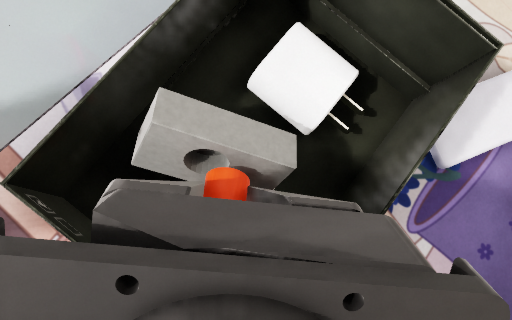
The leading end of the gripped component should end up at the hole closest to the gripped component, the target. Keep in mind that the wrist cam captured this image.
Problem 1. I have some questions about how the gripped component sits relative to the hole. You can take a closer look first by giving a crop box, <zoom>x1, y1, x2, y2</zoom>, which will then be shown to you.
<zoom>130, 90, 300, 260</zoom>
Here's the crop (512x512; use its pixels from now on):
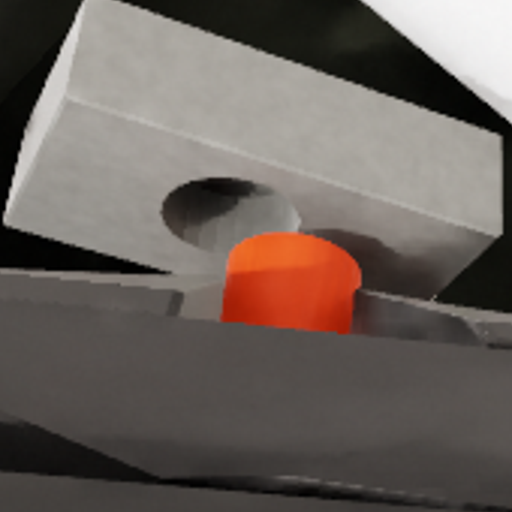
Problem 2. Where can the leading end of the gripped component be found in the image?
x=294, y=270
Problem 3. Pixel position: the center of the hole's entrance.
x=230, y=218
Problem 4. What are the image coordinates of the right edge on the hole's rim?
x=300, y=226
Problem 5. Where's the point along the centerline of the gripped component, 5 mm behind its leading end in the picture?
x=289, y=301
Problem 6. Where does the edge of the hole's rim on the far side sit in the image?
x=227, y=255
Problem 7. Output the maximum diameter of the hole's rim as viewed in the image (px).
139 px
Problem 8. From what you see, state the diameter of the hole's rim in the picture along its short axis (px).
77 px
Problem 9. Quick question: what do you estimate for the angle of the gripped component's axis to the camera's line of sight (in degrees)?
58.1°
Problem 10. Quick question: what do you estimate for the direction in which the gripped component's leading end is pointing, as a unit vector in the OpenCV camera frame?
[0.10, -0.81, 0.57]
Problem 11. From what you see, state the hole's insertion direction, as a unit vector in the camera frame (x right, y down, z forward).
[0.05, -0.83, 0.56]
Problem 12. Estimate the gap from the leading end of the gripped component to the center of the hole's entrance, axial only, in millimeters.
5.7 mm
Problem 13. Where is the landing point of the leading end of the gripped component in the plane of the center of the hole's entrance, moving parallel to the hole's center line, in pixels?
x=297, y=236
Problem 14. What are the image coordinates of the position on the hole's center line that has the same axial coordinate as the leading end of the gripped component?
x=225, y=252
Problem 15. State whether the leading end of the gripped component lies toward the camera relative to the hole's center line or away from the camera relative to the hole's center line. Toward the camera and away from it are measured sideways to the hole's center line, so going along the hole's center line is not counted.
Away
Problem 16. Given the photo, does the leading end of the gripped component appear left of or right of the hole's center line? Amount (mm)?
Right, 9.6 mm
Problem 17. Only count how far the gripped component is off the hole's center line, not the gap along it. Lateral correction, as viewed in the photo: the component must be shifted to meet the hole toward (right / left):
Left
